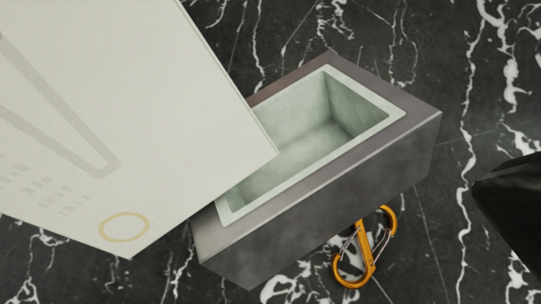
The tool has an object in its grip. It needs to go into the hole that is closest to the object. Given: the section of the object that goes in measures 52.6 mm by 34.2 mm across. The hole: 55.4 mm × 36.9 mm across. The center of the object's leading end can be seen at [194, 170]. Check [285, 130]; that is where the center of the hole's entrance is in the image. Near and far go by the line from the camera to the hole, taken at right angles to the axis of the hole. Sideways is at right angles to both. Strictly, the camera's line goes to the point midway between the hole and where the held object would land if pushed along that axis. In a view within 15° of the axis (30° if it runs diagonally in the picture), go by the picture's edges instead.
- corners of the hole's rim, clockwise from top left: [203, 141], [322, 70], [391, 115], [232, 214]
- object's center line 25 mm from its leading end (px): [134, 118]
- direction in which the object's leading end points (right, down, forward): [0.42, 0.59, 0.69]
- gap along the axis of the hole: 3.8 mm
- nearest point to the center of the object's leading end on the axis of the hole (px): [281, 122]
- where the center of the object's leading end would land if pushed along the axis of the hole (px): [200, 176]
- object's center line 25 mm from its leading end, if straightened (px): [142, 115]
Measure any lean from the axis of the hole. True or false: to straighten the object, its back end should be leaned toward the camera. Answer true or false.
true
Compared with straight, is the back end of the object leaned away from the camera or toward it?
Away from the camera
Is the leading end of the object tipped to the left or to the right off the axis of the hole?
right
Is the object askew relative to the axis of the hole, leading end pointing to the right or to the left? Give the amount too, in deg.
5° right
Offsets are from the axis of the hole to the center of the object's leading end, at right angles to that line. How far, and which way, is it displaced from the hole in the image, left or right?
32.8 mm left
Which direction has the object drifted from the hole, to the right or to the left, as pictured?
It has drifted to the left.
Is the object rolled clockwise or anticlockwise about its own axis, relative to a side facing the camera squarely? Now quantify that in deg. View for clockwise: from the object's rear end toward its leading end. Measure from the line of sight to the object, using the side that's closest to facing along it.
21° clockwise
